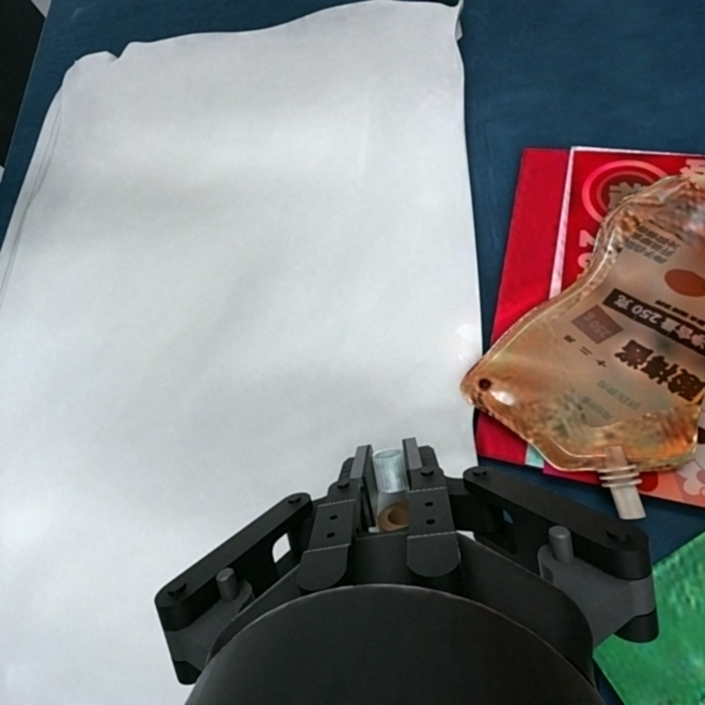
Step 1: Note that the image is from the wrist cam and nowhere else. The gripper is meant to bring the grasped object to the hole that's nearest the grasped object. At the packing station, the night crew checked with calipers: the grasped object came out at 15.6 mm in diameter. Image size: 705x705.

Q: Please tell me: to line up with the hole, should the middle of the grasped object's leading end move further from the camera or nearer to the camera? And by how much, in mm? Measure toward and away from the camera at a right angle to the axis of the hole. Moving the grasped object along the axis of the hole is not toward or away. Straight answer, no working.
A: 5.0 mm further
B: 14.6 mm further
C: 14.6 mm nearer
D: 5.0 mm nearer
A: D
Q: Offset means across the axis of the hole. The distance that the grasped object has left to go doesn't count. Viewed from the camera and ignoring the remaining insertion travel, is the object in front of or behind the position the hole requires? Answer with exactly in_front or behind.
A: behind
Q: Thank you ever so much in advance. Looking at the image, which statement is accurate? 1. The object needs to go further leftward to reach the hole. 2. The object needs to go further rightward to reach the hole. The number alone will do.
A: 2
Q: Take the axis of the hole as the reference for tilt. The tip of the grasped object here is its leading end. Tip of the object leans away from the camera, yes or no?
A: No
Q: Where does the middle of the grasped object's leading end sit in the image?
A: (394, 487)
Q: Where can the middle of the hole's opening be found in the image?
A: (404, 515)
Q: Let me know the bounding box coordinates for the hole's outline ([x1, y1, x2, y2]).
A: [387, 505, 422, 525]
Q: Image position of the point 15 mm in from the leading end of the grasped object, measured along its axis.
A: (388, 455)
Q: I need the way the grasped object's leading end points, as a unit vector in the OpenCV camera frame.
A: [0.18, 0.98, -0.01]
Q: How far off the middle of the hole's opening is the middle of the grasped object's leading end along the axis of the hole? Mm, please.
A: 12.0 mm
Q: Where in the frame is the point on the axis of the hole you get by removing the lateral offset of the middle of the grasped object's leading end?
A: (400, 491)
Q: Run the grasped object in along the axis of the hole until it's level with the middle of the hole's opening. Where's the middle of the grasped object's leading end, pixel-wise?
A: (398, 510)
